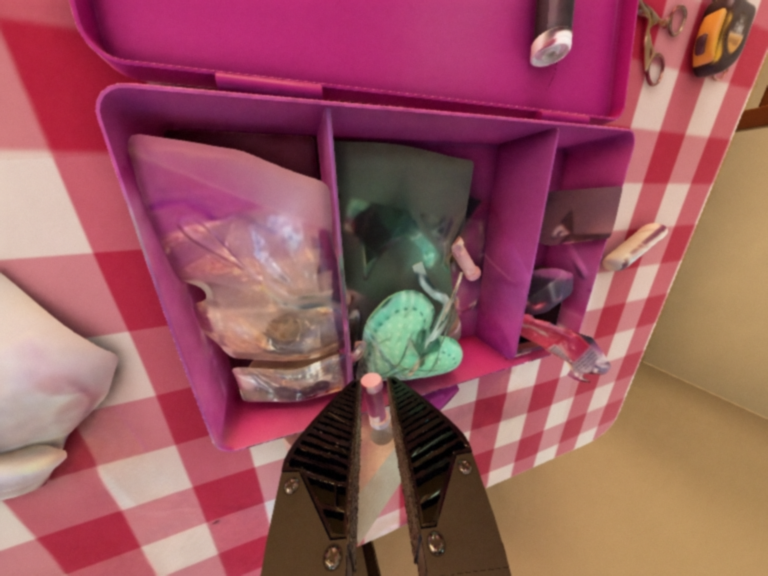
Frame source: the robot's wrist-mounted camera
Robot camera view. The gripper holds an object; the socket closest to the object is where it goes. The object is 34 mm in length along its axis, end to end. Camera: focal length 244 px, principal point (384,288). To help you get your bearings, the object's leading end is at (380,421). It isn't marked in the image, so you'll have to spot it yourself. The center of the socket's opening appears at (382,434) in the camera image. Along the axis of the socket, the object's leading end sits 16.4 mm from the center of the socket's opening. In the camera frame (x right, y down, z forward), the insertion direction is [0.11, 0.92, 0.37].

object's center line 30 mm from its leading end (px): (374,383)
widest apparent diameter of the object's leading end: 21 px
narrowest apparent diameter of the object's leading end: 17 px
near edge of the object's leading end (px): (381,430)
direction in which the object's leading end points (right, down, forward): [0.10, 0.93, 0.36]
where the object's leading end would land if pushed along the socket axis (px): (383,440)

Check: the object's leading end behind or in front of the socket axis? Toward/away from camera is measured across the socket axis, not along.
in front

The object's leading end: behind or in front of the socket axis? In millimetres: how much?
in front, 4.3 mm
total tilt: 1 degree
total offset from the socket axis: 4.3 mm
